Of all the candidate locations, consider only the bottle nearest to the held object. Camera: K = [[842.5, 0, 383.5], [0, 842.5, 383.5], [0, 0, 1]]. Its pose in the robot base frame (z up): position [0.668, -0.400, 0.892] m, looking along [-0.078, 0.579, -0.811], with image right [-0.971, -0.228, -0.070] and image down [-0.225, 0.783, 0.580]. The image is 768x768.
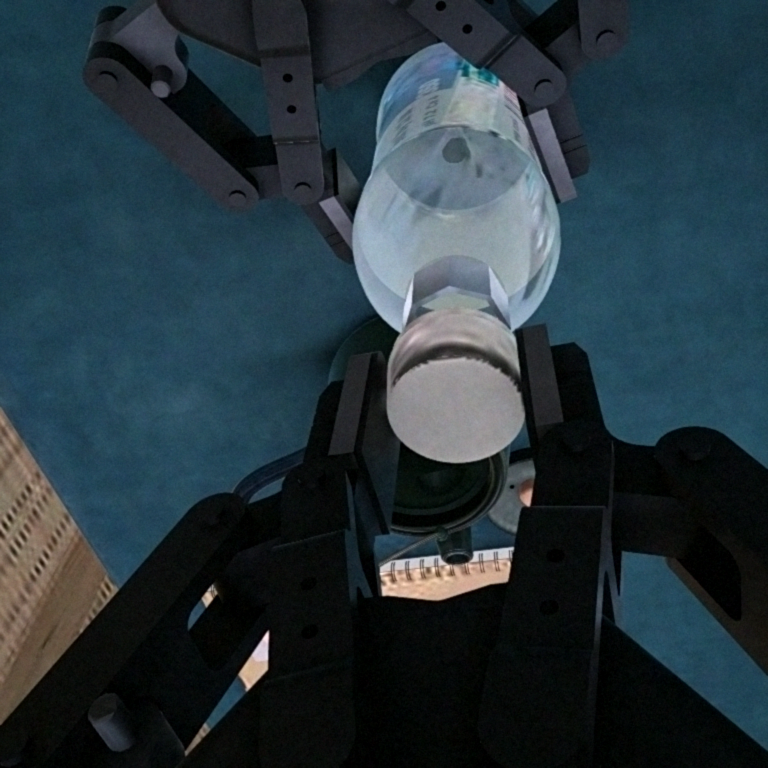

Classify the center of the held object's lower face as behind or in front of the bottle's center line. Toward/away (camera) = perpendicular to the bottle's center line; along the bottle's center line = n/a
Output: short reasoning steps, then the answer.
Leading end at (456, 361), bottle at (455, 334)
Gap along the axis ≈ 5.8 mm
Pushed straight on, it lands at (456, 348)
Its miss has a component of 13.8 px away from the viewer
Scale that way ≈ 3.58 px/mm
Offset = 13.8 / 3.58 = 3.9 mm
=> behind

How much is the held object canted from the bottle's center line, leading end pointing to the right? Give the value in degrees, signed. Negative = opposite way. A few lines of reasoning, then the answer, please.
Leading end at (456, 361)
10 mm back along its center line: (456, 387)
If it were straight, that would be at (455, 387)
The difference has a component of 0.2 px to the right
At about 4.53 px/mm, that's 0.2 / 4.53 = 0.0 mm
Its tail end leans asin(0.0 / 10) = 0° that way
=> 0

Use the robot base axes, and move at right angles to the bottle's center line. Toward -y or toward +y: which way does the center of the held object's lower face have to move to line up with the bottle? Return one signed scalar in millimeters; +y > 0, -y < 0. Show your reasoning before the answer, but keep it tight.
Move to the right ≈ -0.1 mm, along [-0.96, -0.28, 0.00]
Move away from the viewer ≈ -3.9 mm, along [-0.28, 0.96, 0.00]
y: -0.1 × -0.28 + -3.9 × 0.96 = -3.7 mm
=> -3.7

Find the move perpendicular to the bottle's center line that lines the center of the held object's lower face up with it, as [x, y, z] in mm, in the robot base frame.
[1.2, -3.7, 0.0]

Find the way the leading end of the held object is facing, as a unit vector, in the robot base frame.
[0.01, -0.01, -1.00]

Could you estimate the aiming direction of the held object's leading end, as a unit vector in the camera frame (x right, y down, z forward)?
[0.06, -0.59, 0.80]
